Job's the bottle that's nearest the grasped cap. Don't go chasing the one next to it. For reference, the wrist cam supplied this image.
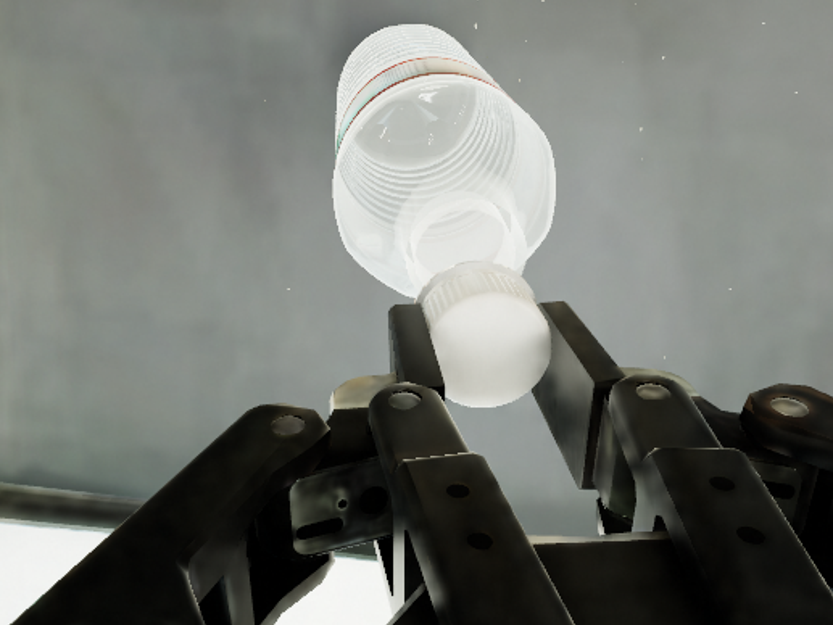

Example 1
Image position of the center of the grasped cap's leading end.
[473, 319]
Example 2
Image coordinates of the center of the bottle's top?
[464, 257]
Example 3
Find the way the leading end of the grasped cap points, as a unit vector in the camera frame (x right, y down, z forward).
[-0.04, -0.40, 0.91]
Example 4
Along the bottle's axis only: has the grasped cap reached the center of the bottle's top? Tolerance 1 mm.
No
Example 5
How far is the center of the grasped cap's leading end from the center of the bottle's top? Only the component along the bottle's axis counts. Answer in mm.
9 mm
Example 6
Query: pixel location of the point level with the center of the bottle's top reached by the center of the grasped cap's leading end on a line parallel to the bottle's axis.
[467, 301]
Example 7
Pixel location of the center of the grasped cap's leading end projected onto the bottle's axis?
[470, 274]
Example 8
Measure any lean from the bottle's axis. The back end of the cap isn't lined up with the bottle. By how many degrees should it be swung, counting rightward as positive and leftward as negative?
-3.7°
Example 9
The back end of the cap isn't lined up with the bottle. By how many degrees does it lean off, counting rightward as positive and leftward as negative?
+3.7°
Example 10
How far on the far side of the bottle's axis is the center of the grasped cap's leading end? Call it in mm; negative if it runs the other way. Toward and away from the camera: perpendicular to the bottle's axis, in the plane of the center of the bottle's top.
10
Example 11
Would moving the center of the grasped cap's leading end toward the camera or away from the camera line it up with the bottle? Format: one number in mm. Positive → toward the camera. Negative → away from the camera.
10
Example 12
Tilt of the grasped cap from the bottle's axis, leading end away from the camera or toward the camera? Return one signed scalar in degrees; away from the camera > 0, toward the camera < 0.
0.8
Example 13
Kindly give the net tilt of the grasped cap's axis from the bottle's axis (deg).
3.8°
